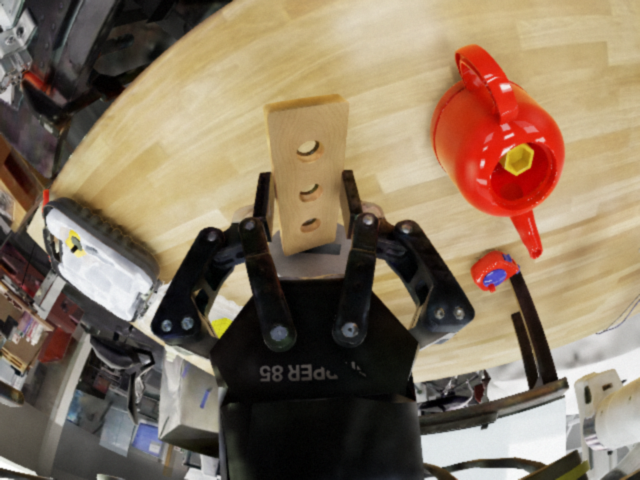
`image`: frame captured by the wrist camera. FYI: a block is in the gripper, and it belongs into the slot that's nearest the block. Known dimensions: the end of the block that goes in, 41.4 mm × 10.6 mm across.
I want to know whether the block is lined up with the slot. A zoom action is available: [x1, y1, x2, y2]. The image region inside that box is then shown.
[110, 40, 410, 340]
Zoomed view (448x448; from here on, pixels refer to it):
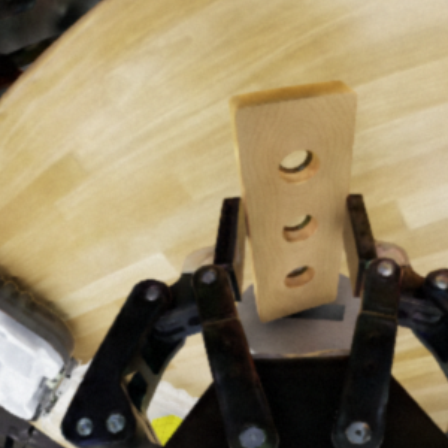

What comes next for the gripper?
Swing the block's rear end 8° to the far side, pivoting on its leading end. Roll it 27° clockwise, as seen from its rear end. Shift the block 3.1 mm right. Then push it straight in.
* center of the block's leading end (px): [297, 305]
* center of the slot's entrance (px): [304, 310]
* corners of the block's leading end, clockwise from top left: [257, 309], [329, 287], [336, 301], [263, 324]
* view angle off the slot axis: 43°
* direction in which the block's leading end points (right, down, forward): [-0.02, 0.60, 0.80]
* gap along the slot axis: 4.2 mm
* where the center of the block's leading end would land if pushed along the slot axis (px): [298, 311]
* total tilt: 8°
